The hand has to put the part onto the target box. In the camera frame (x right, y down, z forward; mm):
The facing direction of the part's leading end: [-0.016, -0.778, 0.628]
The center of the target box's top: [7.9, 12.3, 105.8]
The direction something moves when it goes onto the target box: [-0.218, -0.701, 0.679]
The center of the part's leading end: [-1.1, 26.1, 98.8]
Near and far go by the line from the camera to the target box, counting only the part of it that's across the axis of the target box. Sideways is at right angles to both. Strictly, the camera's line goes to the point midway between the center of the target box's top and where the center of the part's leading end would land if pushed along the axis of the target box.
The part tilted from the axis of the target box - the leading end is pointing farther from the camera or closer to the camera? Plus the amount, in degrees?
closer, 3°
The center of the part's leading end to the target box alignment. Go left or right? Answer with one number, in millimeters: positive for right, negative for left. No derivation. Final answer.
+13
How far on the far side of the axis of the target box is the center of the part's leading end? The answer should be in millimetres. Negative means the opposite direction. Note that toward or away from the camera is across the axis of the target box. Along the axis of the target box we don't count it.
+2
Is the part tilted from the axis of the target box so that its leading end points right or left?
right
